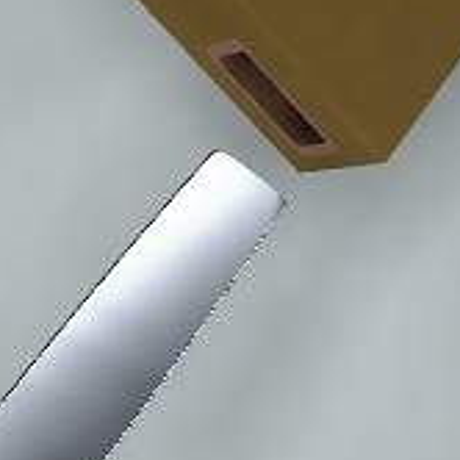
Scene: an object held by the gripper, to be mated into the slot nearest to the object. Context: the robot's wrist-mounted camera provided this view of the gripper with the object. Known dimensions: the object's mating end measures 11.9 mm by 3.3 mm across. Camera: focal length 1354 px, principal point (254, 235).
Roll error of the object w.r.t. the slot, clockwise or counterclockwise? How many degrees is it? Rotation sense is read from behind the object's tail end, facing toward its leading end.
23° counterclockwise

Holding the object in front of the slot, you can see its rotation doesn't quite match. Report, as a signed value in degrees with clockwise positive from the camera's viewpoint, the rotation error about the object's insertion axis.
-23 degrees

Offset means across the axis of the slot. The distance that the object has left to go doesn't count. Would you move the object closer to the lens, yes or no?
No

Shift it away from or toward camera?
Away
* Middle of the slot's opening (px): (271, 100)
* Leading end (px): (250, 178)
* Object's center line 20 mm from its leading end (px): (142, 317)
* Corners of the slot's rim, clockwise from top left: (215, 58), (243, 50), (327, 142), (297, 147)
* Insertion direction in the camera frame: [0.56, -0.75, 0.36]
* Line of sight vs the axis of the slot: 64°
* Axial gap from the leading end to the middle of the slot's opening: 1.20 cm
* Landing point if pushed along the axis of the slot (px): (309, 100)
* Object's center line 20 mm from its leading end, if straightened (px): (142, 318)
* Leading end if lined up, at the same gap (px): (212, 175)
